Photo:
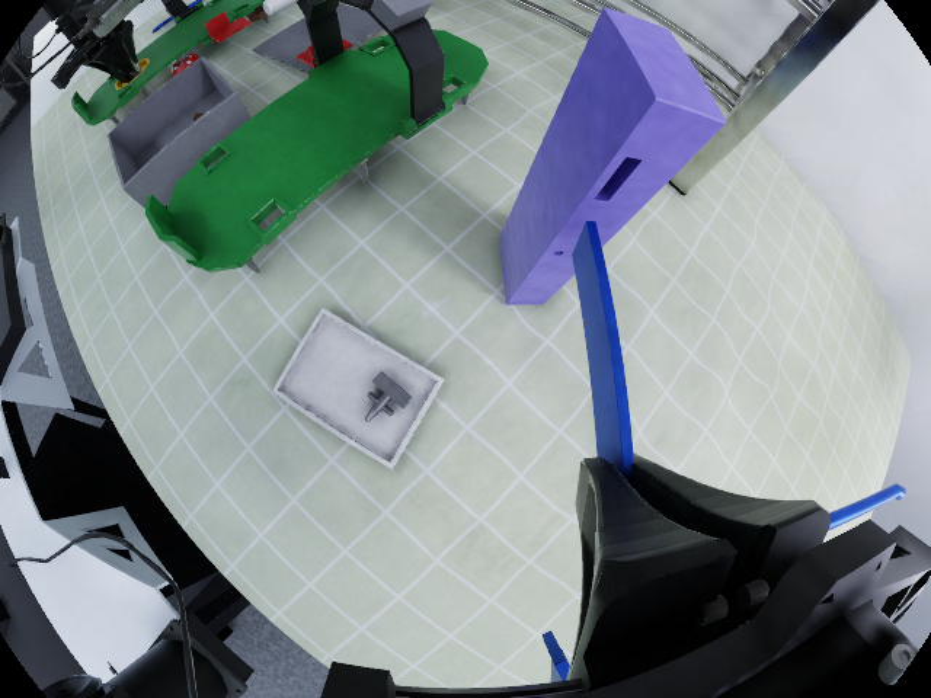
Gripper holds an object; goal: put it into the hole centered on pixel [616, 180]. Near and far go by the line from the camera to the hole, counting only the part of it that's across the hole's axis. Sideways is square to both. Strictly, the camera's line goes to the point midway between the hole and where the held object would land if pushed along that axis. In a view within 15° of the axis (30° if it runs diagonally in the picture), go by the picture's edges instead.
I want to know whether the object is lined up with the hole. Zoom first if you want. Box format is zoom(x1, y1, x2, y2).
zoom(360, 0, 820, 460)
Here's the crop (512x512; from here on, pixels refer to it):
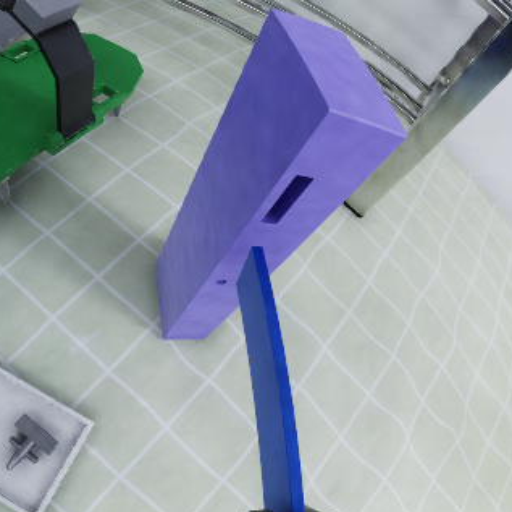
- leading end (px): (248, 265)
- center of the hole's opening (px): (285, 201)
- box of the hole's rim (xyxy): [260, 174, 314, 224]
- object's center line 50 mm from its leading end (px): (271, 401)
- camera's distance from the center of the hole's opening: 13.6 cm
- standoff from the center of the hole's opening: 8 mm
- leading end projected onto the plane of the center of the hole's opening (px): (244, 245)
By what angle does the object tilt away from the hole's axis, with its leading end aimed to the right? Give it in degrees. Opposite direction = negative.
-1
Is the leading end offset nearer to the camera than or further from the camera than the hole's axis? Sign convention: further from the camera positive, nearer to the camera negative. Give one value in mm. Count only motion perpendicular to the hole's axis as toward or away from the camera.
24
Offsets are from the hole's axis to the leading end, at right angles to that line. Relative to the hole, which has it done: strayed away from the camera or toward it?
away
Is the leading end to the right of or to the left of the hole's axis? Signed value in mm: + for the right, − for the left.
-17
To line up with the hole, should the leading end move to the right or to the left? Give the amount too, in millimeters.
right, 17 mm
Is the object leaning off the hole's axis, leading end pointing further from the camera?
yes
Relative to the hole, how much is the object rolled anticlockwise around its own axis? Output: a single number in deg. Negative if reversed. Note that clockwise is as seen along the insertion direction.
8
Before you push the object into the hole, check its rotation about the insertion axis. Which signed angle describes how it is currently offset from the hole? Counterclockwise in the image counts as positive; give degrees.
+8°
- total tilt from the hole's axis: 7°
